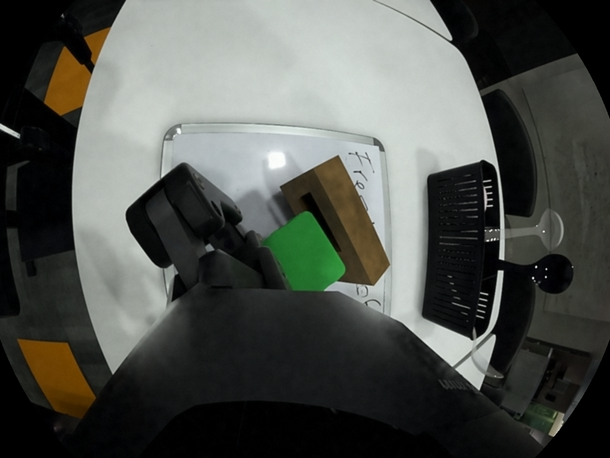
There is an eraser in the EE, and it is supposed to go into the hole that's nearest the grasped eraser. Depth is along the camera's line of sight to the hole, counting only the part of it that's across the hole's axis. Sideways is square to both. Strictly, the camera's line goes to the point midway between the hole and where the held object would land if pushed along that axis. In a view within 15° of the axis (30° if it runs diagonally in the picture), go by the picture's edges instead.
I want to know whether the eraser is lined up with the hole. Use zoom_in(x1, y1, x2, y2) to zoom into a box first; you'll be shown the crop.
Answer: zoom_in(240, 120, 410, 290)
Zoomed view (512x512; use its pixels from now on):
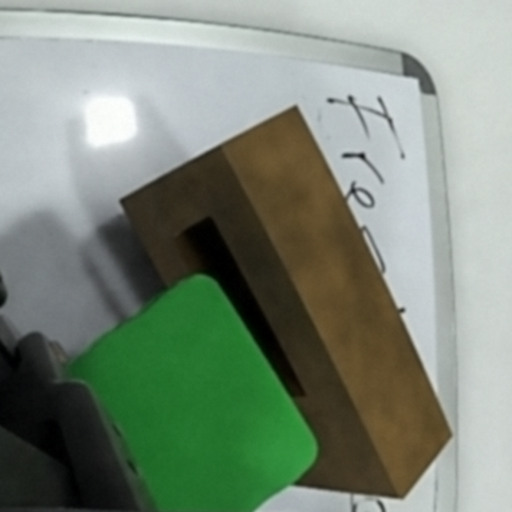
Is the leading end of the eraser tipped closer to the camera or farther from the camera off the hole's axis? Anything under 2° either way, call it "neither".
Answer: Closer
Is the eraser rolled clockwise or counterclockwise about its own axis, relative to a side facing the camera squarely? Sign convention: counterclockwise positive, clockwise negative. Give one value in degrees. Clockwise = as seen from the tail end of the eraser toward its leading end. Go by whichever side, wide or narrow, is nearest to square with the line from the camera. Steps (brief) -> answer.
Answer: Across its leading end, its midline runs from (200,275) to (305,441)
Square to the camera, that would run from (194,280) to (315,442)
So it's rolled about 15° clockwise
So: -15
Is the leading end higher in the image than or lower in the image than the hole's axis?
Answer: Lower
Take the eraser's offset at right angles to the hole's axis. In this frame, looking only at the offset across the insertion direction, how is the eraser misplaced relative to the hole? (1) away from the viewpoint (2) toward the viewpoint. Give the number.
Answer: 2
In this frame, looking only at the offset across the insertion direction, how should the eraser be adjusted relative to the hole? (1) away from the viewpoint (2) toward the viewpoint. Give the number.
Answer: 1
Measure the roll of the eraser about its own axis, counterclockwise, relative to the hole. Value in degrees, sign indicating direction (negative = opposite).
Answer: 4
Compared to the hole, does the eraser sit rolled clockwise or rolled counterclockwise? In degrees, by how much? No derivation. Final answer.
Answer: Counterclockwise, 4°
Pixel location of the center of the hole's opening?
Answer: (237,313)
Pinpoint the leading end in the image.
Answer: (254,361)
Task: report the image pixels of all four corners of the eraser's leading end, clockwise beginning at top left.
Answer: (188,278), (213,272), (323,448), (288,435)
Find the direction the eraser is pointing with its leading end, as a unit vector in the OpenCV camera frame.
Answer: [0.79, -0.56, 0.24]
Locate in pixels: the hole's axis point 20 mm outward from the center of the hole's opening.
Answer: (188,351)
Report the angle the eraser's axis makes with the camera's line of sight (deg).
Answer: 74°
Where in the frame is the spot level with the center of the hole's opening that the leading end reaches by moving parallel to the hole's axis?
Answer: (293,328)
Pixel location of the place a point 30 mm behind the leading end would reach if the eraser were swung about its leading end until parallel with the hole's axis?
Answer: (170,432)
